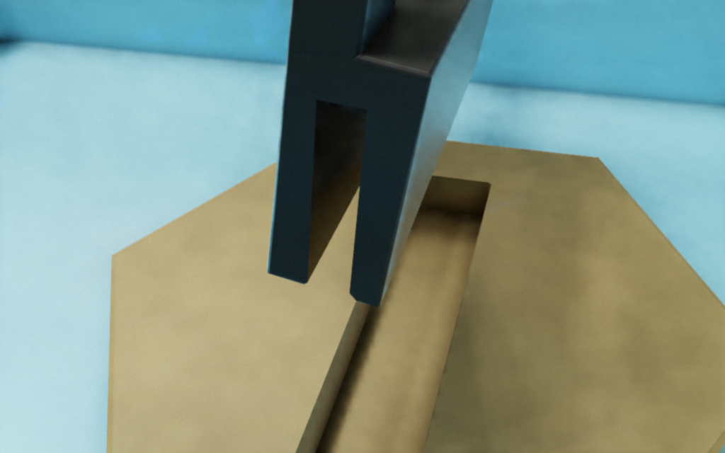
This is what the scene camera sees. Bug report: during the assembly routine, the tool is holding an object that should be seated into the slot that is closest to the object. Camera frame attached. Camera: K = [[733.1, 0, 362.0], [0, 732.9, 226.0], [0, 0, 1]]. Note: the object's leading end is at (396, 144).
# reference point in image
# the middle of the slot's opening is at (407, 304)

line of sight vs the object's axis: 60°
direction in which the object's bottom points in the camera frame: [-0.15, 0.78, 0.61]
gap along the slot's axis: 39 mm
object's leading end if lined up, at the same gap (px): (402, 150)
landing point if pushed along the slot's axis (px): (401, 297)
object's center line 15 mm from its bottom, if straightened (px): (393, 68)
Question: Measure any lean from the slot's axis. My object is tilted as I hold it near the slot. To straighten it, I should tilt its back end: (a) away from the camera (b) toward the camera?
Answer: b
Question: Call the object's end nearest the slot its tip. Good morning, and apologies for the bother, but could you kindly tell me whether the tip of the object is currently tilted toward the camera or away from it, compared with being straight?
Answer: Toward
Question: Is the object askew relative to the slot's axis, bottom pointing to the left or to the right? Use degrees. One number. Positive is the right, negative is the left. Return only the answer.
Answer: -12
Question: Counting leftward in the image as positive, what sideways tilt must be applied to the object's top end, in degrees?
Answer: 12°
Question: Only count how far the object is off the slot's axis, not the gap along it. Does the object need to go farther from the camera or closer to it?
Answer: Closer to the camera, by 2 mm.
